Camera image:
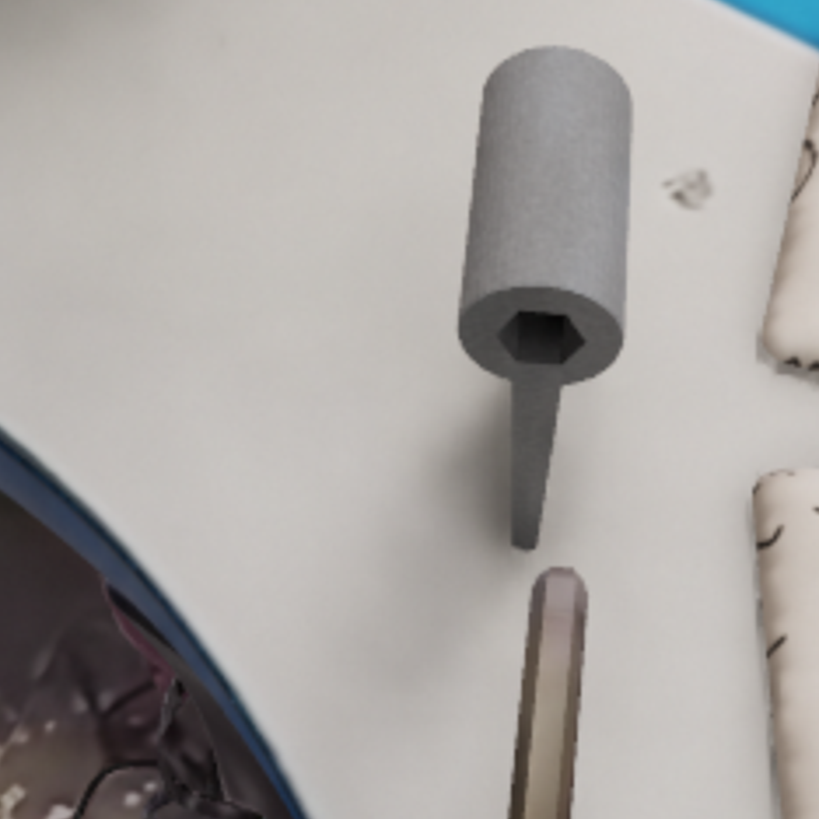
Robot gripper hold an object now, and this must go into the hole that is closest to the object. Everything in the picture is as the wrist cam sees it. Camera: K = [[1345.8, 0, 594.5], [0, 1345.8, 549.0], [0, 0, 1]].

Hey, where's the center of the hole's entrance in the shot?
[540, 338]

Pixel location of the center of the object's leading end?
[561, 576]

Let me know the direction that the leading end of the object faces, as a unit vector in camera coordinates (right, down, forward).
[0.07, -0.87, 0.49]

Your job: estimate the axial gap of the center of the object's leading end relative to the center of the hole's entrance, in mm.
32.7

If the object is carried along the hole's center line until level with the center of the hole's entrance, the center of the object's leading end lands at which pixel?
[574, 352]

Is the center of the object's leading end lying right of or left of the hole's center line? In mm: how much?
4.4 mm right

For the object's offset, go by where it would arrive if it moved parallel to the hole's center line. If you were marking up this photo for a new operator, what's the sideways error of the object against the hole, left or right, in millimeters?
Right, 4.4 mm

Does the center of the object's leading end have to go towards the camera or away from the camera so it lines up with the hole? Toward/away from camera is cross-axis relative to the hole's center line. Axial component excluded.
Towards
